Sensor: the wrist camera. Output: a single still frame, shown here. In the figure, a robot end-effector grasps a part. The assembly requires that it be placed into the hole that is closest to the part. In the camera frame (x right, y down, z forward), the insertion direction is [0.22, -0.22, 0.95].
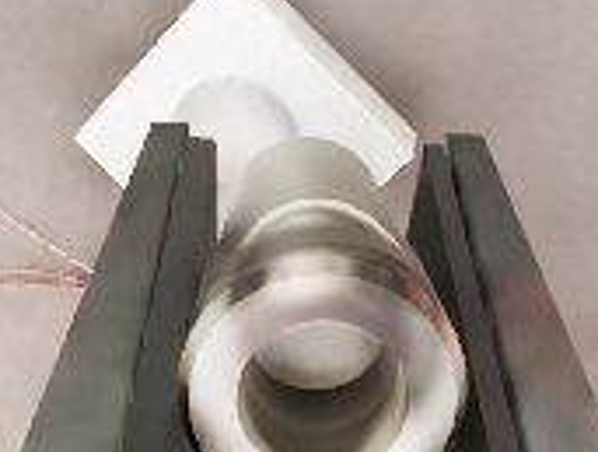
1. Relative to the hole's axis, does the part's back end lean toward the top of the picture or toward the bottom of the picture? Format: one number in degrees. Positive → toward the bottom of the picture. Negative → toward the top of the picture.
-2
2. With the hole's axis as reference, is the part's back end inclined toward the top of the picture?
Yes
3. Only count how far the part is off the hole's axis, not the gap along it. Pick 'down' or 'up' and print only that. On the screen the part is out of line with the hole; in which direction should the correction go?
up
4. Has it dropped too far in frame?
Yes
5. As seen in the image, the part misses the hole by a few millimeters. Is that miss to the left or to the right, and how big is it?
To the right, 16.8 mm
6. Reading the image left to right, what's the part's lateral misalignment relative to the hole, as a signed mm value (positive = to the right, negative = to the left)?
+16.8 mm
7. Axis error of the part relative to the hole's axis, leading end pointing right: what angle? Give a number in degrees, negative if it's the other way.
-12
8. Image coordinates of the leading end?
(306, 210)
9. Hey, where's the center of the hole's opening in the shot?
(232, 143)
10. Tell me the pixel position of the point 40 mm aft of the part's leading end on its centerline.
(323, 368)
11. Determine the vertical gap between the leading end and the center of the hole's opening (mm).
23.2 mm
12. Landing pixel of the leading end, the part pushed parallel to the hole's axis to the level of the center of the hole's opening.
(330, 163)
